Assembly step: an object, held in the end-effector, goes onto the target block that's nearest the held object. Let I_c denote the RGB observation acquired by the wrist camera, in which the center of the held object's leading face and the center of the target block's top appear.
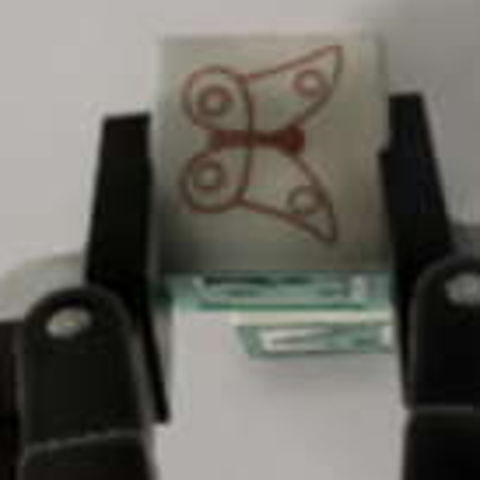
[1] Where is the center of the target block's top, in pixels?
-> [317, 231]
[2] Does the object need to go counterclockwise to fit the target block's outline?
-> Yes
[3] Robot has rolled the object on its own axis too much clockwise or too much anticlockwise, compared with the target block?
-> clockwise
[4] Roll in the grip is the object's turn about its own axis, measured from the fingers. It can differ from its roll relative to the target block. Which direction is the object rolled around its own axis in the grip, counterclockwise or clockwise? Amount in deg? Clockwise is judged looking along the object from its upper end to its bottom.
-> 4 degrees clockwise
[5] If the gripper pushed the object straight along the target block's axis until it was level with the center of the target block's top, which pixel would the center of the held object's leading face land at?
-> [294, 263]
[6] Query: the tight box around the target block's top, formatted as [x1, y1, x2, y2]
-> [224, 137, 416, 329]
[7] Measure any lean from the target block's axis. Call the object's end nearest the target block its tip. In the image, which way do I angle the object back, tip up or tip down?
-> Tip down
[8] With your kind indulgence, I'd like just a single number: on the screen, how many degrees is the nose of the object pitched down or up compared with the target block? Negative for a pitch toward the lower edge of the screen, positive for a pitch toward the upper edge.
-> +2°
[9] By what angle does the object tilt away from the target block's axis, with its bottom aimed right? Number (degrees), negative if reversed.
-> -1
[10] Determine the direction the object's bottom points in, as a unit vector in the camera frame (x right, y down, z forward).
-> [0.10, 0.33, 0.94]
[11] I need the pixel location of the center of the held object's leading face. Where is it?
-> [281, 205]
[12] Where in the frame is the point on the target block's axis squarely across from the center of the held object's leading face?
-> [308, 169]
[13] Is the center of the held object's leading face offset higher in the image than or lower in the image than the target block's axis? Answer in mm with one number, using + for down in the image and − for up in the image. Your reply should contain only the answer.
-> +5.2
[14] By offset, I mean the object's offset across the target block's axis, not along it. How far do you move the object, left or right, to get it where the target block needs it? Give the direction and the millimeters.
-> 3.9 mm right
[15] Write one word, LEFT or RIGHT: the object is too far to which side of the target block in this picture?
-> LEFT
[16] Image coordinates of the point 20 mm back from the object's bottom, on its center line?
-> [274, 169]
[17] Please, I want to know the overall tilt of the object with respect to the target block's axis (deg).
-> 2
